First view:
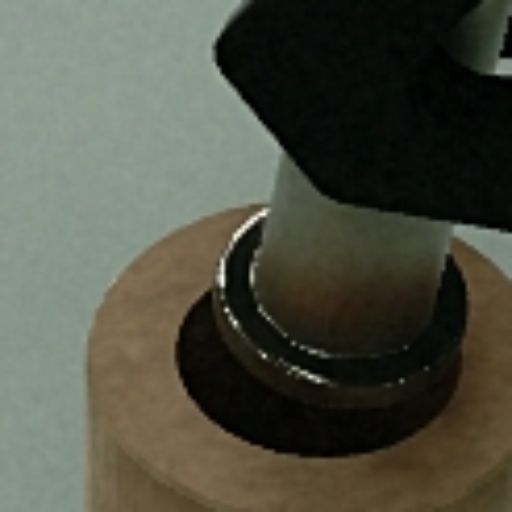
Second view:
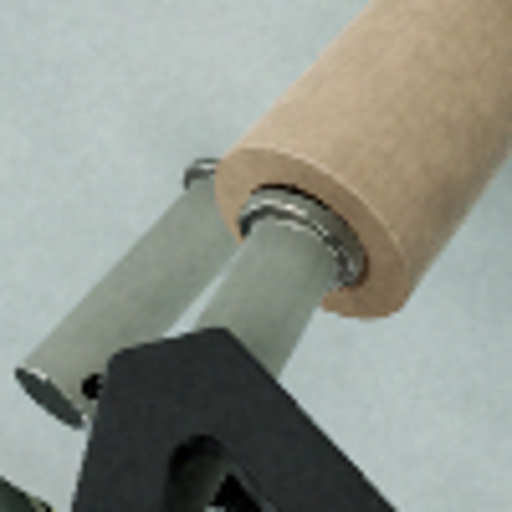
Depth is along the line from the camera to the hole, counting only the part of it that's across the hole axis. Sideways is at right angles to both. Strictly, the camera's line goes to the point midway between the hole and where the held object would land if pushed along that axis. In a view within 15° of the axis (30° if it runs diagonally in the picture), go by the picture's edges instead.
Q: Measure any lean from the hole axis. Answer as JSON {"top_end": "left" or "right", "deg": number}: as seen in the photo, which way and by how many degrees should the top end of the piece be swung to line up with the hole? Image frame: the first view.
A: {"top_end": "left", "deg": 7}
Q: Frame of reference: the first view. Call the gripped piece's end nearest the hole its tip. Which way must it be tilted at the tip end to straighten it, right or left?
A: right
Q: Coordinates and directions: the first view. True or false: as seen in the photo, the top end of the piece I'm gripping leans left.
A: False
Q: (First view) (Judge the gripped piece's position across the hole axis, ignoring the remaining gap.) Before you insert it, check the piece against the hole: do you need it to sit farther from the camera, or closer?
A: Closer
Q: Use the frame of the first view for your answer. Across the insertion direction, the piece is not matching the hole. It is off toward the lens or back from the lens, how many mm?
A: Back from the lens, 2.8 mm.
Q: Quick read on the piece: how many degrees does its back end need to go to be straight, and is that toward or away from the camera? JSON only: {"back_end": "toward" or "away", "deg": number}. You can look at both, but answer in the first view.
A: {"back_end": "away", "deg": 5}
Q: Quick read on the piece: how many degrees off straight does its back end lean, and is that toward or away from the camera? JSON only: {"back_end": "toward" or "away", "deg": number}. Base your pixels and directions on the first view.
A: {"back_end": "toward", "deg": 5}
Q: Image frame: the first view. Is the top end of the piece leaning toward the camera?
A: Yes
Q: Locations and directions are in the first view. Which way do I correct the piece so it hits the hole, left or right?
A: left
